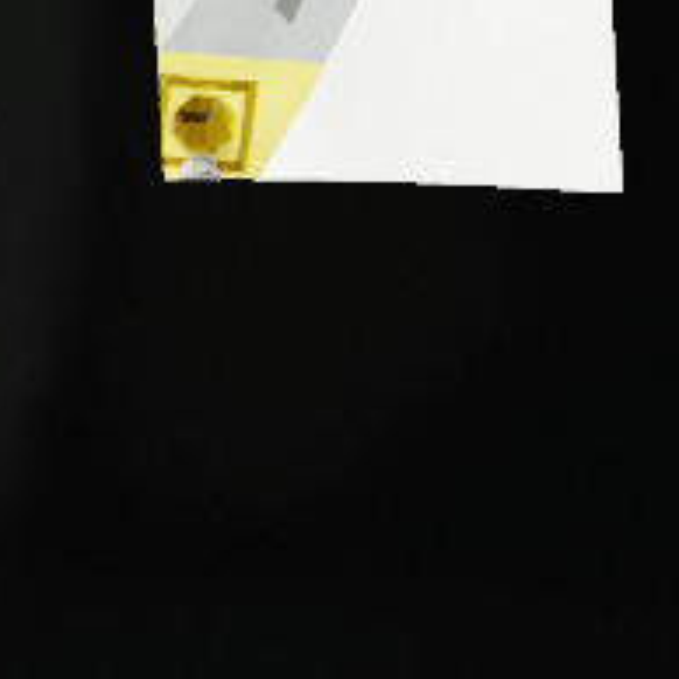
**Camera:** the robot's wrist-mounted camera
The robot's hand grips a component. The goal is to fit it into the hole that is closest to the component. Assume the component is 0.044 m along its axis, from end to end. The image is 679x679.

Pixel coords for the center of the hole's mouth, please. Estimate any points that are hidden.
(203, 124)
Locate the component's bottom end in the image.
(198, 162)
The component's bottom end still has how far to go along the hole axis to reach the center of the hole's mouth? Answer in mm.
7.3 mm
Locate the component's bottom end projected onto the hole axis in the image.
(206, 139)
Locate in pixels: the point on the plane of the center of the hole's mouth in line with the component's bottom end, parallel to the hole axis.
(195, 147)
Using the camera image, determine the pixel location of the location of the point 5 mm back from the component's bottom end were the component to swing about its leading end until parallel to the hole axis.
(200, 173)
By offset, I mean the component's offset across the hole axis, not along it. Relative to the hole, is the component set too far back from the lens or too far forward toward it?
Too far back from the lens, 4.5 mm.
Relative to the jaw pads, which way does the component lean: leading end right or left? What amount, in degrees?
Unclear from this view: somewhere between 25.0° left and 4.0° right. I'd look again from closer, or from another side.
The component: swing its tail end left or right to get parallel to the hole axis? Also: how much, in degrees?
Can't tell exactly from this view: probably between 11.0° left and 20.0° right. A closer look or another angle would help.
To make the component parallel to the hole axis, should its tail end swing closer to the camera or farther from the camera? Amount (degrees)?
Unclear from this view: somewhere between 21.0° closer and 13.0° farther. I'd look again from closer, or from another side.
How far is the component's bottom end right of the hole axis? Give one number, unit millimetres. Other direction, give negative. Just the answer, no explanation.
-2.7
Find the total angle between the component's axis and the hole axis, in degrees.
8.9°
